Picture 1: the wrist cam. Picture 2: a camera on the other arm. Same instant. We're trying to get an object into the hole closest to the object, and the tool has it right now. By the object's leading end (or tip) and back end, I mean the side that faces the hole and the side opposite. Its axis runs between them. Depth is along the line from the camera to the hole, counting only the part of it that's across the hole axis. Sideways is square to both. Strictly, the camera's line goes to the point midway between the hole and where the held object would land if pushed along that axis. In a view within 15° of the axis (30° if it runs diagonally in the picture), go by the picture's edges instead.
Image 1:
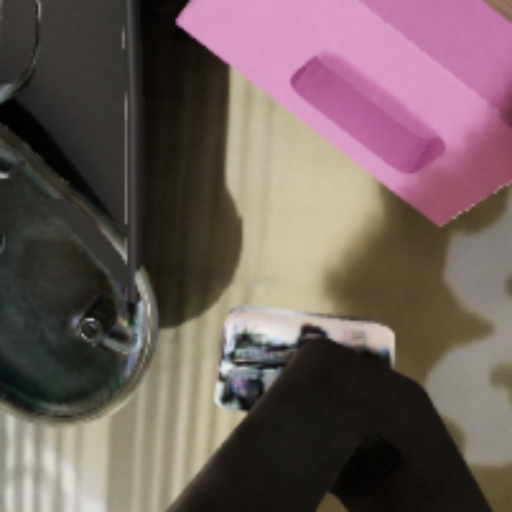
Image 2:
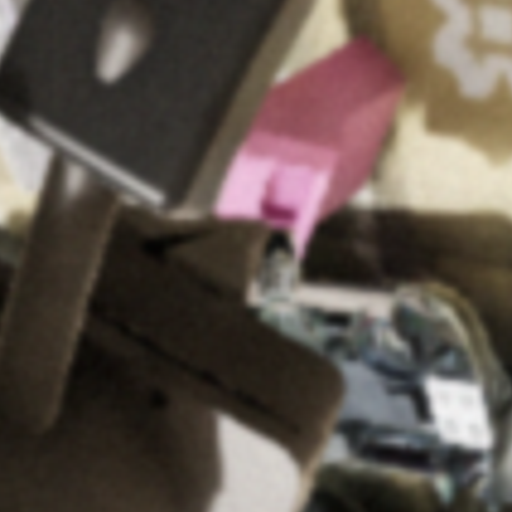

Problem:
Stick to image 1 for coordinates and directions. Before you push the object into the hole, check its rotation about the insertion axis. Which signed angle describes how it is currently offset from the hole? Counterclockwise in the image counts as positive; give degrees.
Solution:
+21.3°

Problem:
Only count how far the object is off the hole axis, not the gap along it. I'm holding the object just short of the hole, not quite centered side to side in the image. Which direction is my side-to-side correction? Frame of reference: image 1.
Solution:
Leftward.

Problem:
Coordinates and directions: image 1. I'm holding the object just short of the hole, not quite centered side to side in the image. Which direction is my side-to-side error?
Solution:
Rightward.

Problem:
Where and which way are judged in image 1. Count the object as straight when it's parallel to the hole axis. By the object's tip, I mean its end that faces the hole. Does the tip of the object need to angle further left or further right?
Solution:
Further right

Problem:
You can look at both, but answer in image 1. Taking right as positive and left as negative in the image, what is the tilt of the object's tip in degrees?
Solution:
-23.0°

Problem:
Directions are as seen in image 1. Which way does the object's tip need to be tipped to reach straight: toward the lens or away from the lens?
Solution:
Toward the lens, by 14.7°.

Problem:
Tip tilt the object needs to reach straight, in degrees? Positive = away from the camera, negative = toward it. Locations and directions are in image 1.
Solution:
-14.7°

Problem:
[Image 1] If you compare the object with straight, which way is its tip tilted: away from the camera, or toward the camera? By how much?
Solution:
Away from the camera, 14.7 degrees
